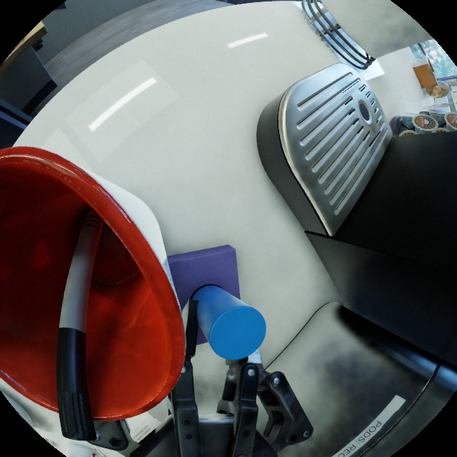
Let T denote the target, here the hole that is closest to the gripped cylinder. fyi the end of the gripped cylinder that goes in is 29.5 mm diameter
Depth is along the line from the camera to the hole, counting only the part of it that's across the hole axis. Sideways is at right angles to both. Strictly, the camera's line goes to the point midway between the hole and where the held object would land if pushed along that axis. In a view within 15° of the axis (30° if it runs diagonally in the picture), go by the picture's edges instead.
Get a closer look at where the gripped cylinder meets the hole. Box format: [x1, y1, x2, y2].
[110, 230, 270, 390]
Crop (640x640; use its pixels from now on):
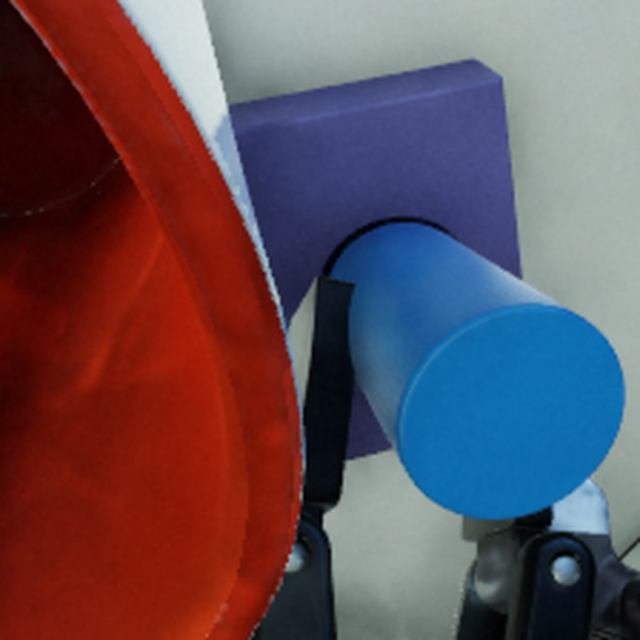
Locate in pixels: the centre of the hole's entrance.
(396, 286)
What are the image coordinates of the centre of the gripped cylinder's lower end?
(402, 297)
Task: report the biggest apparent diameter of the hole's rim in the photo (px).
155 px
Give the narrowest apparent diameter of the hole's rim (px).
129 px
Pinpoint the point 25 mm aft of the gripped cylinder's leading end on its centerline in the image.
(438, 337)
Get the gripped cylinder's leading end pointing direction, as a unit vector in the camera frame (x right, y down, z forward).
[-0.31, 0.11, 0.94]
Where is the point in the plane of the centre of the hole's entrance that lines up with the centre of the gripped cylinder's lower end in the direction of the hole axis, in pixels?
(396, 285)
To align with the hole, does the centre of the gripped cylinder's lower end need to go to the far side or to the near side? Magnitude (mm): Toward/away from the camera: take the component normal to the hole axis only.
0 mm
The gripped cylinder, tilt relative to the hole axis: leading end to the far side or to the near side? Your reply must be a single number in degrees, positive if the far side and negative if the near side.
14.1
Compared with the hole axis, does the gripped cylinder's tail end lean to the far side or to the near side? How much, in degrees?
Near side, 14.1°
